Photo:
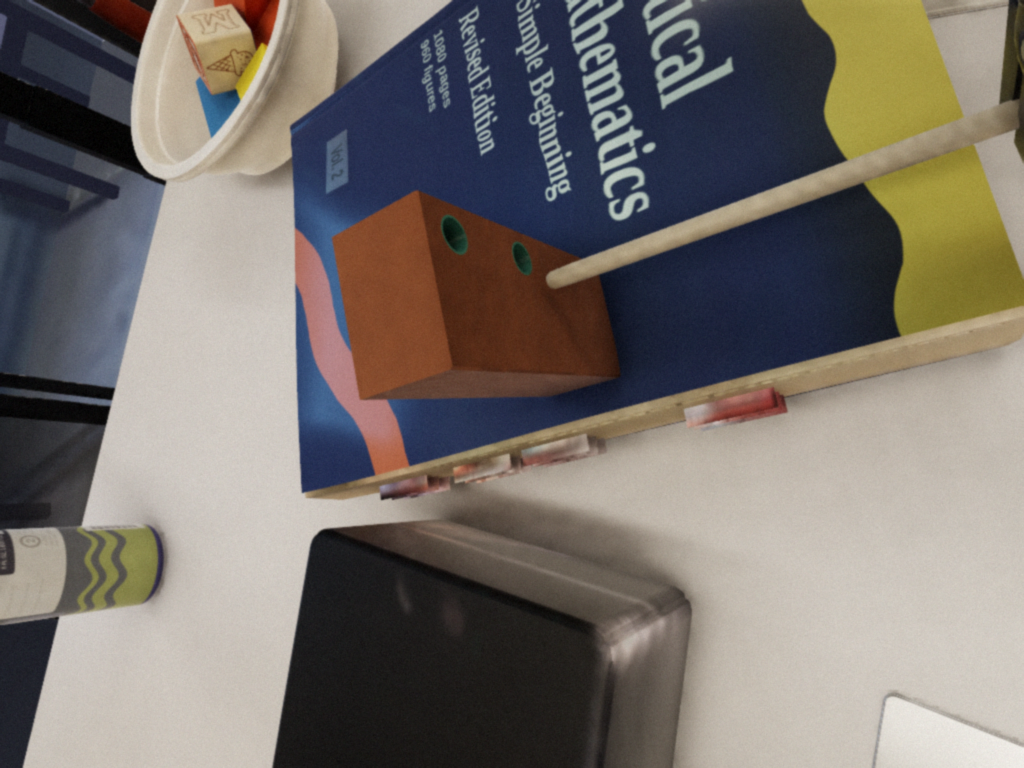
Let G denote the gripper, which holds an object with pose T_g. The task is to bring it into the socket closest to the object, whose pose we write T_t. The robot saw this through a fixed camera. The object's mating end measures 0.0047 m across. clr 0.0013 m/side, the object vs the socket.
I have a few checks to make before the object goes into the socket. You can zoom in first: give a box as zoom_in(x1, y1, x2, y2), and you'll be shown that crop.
zoom_in(460, 200, 650, 390)
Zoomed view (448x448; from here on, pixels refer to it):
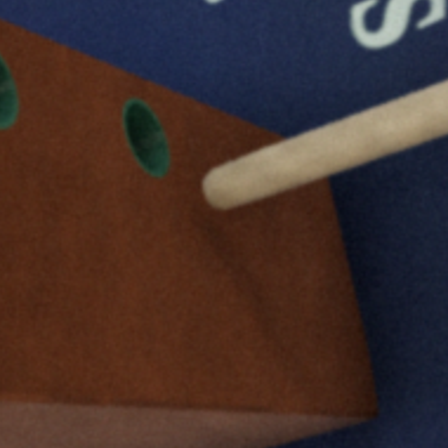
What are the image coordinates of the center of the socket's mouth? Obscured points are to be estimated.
(146, 137)
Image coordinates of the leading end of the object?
(210, 192)
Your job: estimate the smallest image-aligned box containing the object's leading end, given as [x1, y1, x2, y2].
[200, 172, 220, 213]
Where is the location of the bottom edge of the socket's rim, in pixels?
(160, 172)
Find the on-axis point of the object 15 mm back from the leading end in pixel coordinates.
(345, 144)
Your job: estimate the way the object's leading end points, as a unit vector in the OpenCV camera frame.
[-0.86, 0.24, 0.45]
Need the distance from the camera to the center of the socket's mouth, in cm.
14.6 cm
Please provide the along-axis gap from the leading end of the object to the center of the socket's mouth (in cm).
0.23 cm
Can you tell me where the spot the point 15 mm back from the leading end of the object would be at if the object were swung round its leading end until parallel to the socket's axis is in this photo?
(341, 141)
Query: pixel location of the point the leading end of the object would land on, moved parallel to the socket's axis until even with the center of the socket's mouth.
(191, 199)
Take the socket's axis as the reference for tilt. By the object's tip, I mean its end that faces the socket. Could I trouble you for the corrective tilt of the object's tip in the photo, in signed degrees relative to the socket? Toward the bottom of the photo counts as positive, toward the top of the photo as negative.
+2°
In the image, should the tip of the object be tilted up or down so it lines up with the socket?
down
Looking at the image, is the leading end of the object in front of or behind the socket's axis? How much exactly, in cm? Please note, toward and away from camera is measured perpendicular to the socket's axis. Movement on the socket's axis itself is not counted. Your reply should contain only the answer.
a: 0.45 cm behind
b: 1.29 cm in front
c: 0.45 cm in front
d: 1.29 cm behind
a
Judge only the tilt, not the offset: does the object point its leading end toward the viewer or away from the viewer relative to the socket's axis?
Toward
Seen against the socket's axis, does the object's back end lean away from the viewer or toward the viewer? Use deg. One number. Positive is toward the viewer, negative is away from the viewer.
-4
